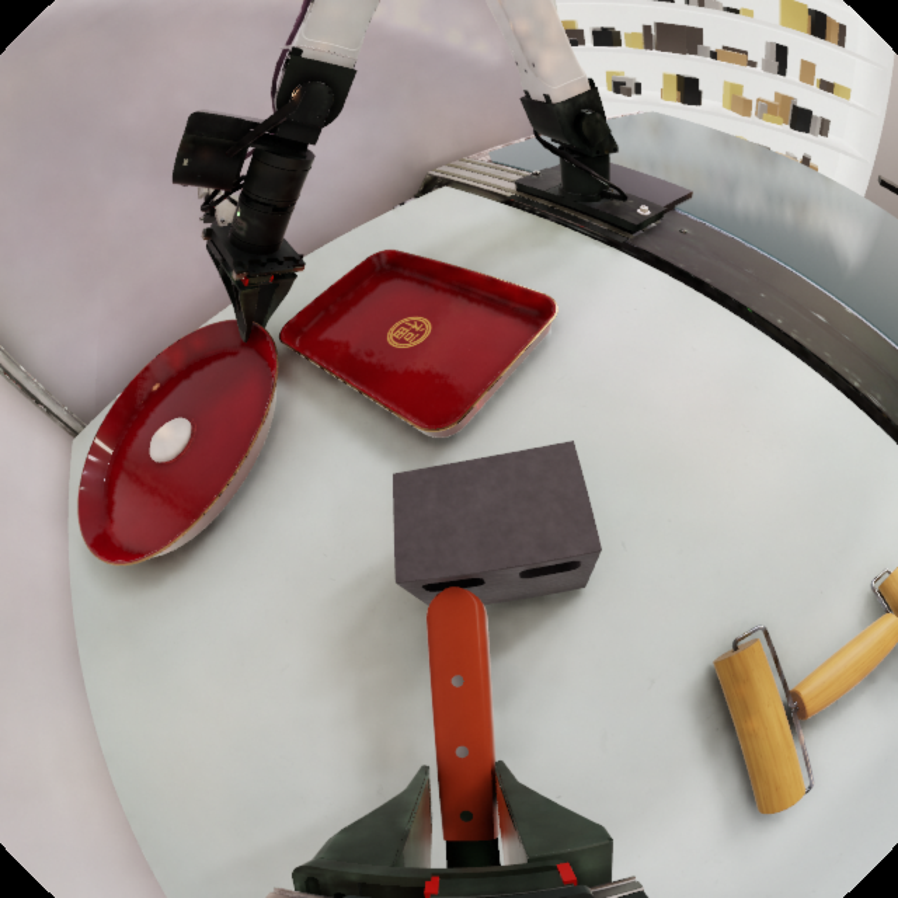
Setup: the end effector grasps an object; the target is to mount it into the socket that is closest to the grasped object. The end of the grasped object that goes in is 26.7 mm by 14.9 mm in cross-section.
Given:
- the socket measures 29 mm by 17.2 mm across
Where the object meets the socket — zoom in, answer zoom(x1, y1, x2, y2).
zoom(310, 510, 610, 810)
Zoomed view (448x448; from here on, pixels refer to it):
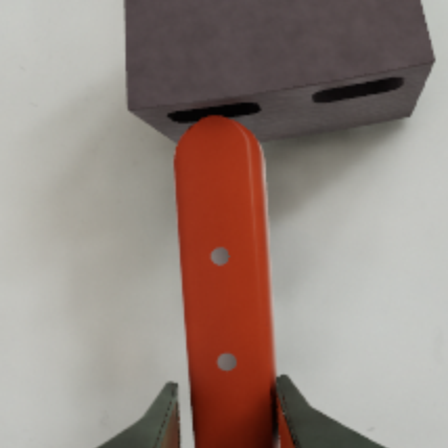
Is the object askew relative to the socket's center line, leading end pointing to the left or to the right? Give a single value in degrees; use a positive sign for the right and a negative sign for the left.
1
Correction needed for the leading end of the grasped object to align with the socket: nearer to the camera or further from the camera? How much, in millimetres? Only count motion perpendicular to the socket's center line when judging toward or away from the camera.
Can't tell exactly from this view: somewhere between 2.0 mm nearer and 10.0 mm further. I'd look again from closer, or from another side.
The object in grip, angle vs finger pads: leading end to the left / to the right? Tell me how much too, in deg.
0°
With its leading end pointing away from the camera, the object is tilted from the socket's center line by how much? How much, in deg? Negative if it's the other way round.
6
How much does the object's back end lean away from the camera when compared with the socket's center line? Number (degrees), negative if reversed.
-6
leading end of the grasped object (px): (216, 122)
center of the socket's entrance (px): (214, 113)
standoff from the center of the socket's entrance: 3.7 mm
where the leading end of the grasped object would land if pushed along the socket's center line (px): (215, 111)
